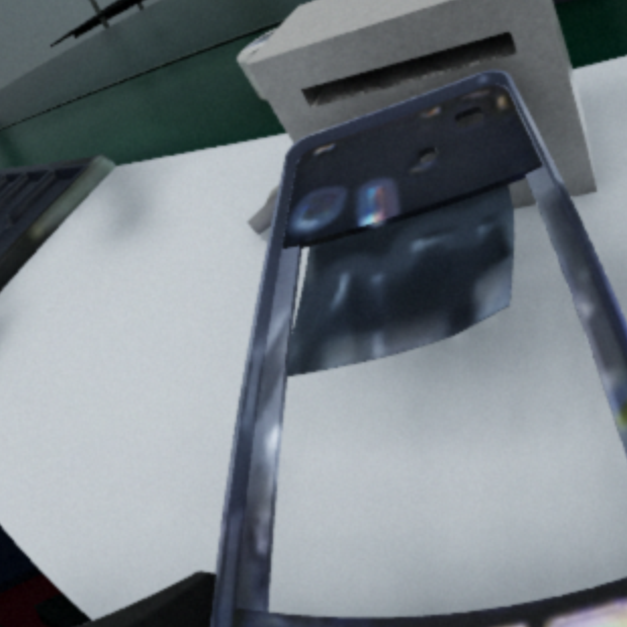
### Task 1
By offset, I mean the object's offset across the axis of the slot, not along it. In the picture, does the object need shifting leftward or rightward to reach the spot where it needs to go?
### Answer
It needs shifting leftward.
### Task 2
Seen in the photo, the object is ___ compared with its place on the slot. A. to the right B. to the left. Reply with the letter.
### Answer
A
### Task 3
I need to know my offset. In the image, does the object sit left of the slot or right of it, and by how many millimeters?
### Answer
Right of it, 3 mm
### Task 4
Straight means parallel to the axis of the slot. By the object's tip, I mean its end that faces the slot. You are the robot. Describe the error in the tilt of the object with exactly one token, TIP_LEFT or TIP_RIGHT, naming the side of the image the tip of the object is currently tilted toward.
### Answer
TIP_LEFT
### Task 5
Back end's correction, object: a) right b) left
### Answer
b
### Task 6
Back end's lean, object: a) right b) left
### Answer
a
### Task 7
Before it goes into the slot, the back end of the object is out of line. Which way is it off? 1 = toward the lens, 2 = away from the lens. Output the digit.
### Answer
1
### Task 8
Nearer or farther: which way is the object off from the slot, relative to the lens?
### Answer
Farther
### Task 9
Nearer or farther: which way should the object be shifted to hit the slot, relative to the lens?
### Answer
Nearer
